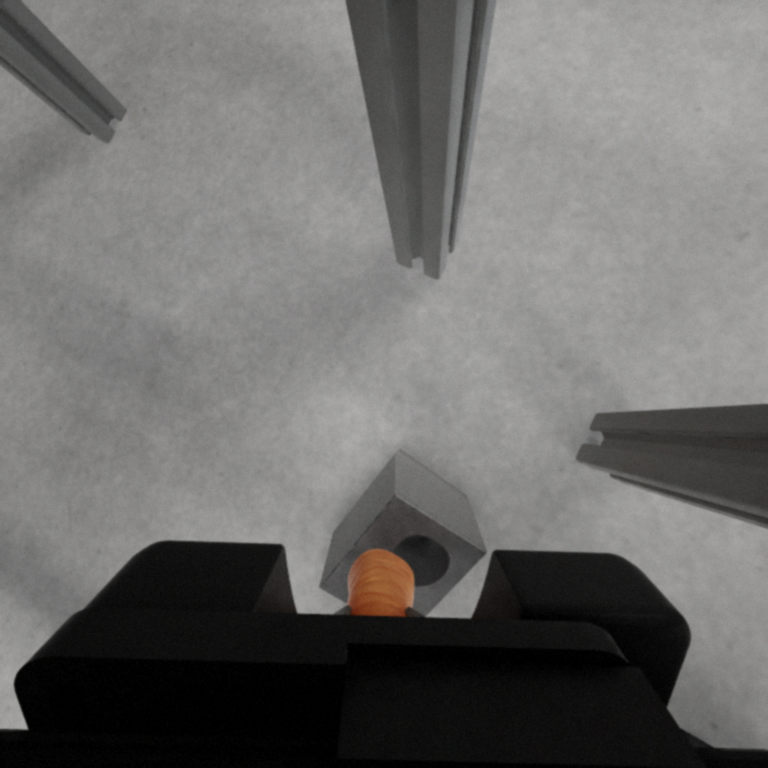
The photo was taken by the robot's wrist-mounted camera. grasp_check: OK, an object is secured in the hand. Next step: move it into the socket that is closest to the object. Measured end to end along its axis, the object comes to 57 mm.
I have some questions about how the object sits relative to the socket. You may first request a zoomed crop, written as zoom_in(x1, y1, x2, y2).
zoom_in(280, 500, 540, 760)
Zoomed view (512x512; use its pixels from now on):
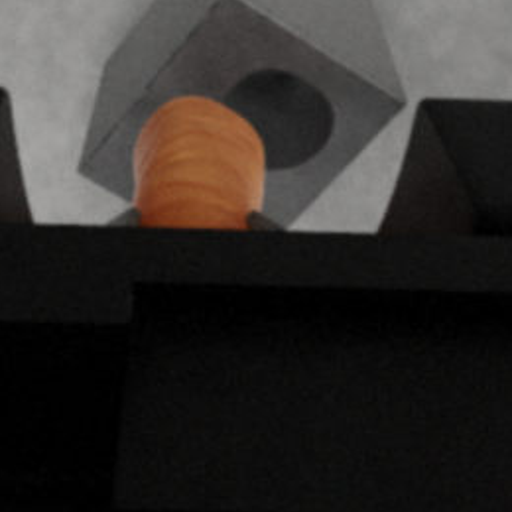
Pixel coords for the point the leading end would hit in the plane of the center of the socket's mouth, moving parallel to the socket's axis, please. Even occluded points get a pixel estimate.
(200, 88)
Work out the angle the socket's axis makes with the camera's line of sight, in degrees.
42.9 degrees
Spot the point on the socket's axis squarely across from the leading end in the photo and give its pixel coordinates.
(277, 188)
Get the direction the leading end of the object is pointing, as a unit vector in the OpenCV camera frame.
[0.02, -0.18, 0.98]
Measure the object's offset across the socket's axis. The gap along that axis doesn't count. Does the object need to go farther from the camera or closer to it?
Farther from the camera, by 11 mm.
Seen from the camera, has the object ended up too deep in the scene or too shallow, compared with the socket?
Too shallow
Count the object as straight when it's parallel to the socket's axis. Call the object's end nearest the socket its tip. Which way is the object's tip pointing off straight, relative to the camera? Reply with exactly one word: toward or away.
away
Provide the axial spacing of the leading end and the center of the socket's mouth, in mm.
21 mm
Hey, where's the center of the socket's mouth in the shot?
(272, 121)
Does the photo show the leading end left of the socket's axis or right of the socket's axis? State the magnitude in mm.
Left, 19 mm
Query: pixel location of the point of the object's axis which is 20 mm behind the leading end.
(193, 221)
